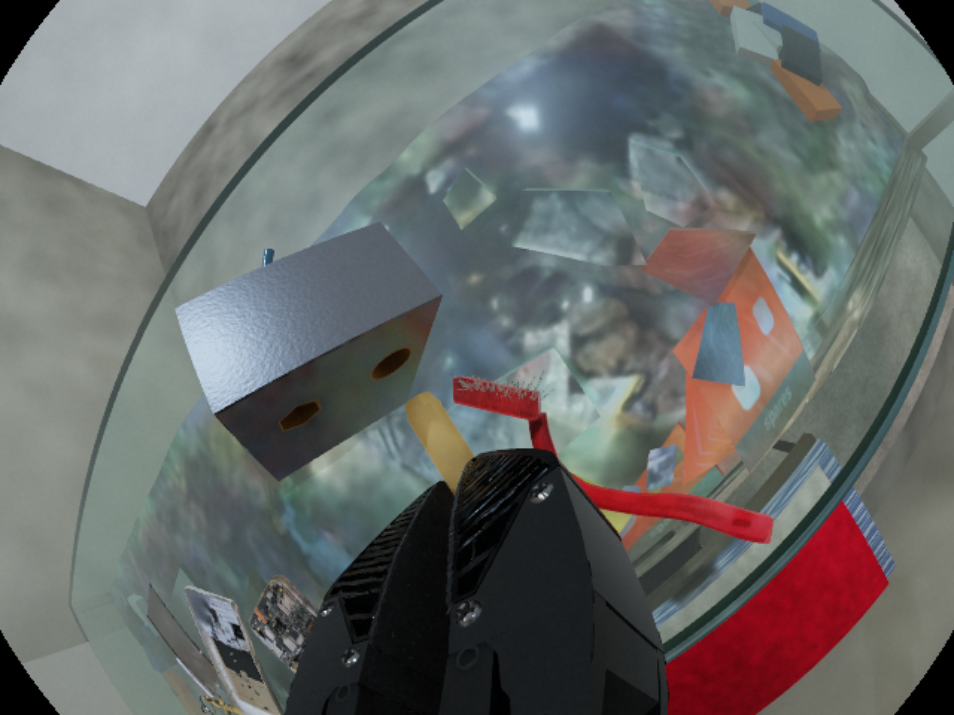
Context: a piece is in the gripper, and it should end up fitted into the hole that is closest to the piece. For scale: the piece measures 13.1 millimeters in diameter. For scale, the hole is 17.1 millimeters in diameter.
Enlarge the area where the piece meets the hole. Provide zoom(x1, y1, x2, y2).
zoom(330, 330, 510, 510)
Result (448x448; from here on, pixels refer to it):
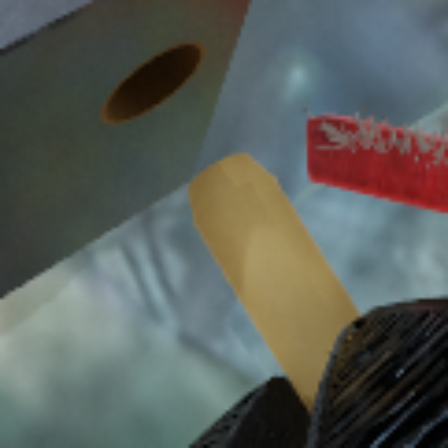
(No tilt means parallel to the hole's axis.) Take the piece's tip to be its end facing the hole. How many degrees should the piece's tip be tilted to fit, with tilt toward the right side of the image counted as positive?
-5.6°
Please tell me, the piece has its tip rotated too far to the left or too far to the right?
Too far to the right.
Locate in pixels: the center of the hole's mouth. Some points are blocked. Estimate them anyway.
(153, 84)
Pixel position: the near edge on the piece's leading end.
(211, 163)
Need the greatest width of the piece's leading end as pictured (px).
76
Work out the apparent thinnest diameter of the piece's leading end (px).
24
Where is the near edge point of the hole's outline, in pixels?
(141, 66)
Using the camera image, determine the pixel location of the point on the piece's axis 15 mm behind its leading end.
(272, 263)
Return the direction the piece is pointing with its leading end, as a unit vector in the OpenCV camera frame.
[-0.54, -0.78, 0.32]
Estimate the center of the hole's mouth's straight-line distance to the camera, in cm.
14.0 cm
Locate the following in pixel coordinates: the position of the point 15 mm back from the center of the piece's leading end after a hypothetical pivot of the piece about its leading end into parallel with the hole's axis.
(281, 258)
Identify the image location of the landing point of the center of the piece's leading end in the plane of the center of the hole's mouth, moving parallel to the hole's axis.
(152, 84)
